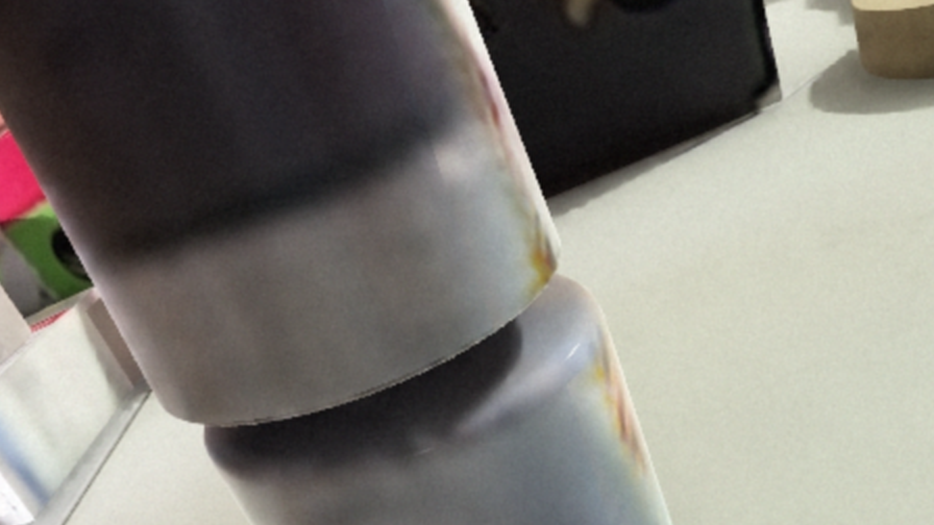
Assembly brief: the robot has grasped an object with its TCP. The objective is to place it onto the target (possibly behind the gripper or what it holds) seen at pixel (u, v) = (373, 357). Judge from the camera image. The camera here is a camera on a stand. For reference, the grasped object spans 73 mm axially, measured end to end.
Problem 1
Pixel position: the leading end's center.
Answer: (338, 317)
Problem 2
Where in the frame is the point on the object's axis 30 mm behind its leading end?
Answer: (201, 32)
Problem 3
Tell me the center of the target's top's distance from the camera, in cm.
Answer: 9.0 cm
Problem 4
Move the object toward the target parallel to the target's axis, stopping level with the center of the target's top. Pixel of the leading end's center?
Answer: (359, 360)
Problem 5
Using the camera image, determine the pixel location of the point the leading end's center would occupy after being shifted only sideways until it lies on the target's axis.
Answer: (352, 313)
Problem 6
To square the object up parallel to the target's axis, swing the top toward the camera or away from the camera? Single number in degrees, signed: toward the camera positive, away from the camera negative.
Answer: 0
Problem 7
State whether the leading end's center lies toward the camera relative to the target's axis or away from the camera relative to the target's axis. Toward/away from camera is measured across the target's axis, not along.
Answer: away
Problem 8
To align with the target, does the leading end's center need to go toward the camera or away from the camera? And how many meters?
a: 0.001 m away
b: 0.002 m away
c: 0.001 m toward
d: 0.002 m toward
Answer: c
